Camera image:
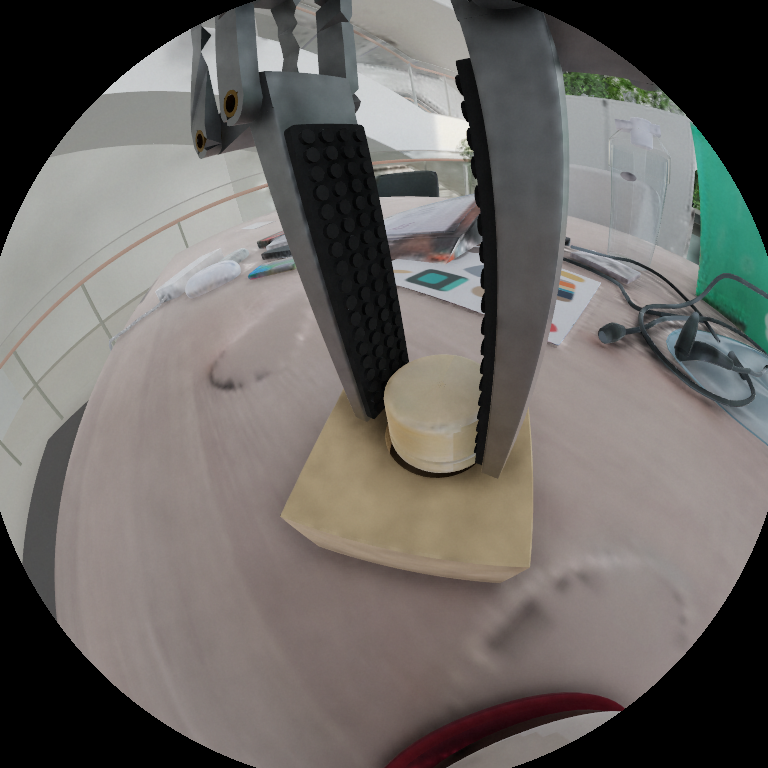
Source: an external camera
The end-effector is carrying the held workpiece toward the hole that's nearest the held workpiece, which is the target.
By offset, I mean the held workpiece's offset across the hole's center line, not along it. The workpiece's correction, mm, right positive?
-2 mm
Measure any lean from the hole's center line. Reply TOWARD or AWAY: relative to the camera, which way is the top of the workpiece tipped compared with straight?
AWAY
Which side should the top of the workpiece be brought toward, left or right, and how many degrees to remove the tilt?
Right, 2°
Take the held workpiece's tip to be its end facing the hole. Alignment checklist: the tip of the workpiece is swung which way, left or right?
right
